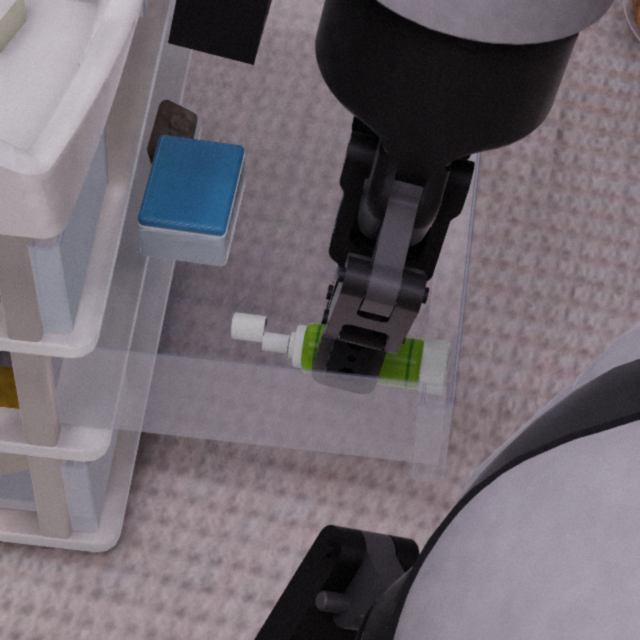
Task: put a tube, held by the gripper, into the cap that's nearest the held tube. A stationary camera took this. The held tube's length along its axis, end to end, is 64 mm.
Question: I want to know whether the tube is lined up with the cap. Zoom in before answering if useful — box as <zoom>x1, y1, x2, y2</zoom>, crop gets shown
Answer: <zoom>230, 290, 330, 390</zoom>
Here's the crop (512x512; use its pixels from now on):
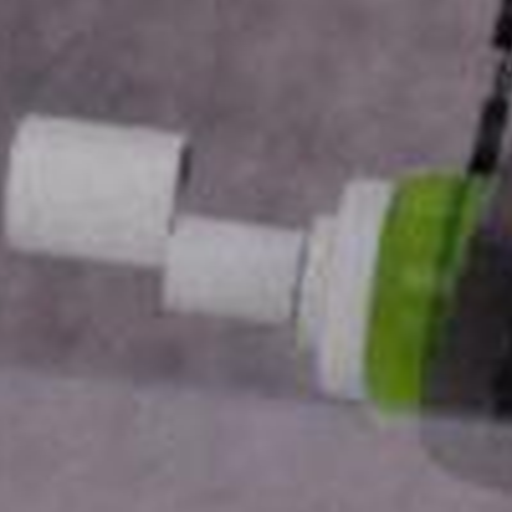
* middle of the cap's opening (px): [178, 201]
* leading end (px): [172, 260]
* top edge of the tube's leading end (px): [179, 212]
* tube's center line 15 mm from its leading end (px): [391, 293]
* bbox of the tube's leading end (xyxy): [163, 213, 180, 306]
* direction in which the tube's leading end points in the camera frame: [-0.99, -0.15, 0.08]
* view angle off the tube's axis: 84°

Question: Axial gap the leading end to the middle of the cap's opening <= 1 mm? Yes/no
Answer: yes
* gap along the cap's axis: 0.2 mm
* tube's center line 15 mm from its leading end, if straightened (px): [392, 287]
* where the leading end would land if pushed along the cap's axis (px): [169, 259]
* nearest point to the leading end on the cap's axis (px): [181, 201]
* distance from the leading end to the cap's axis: 4.3 mm
